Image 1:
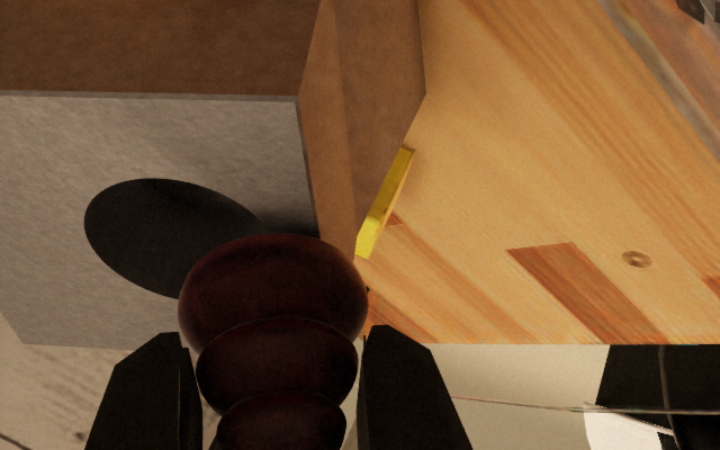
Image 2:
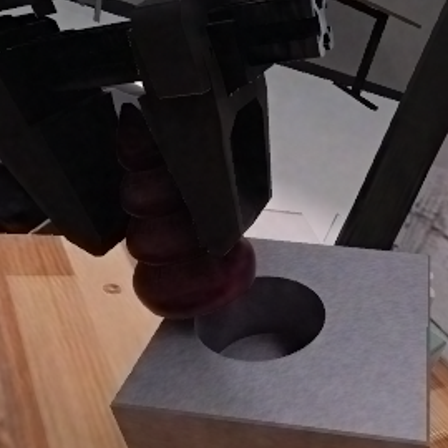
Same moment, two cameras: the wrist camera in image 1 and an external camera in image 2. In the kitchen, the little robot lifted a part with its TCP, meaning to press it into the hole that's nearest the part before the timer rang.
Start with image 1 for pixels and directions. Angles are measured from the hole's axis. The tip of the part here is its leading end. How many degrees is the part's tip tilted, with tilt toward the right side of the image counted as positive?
-13°
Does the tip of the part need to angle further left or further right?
Further right
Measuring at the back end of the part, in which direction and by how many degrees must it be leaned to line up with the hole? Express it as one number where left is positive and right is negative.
+13°
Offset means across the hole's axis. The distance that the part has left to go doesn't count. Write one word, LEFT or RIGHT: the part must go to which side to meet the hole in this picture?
LEFT
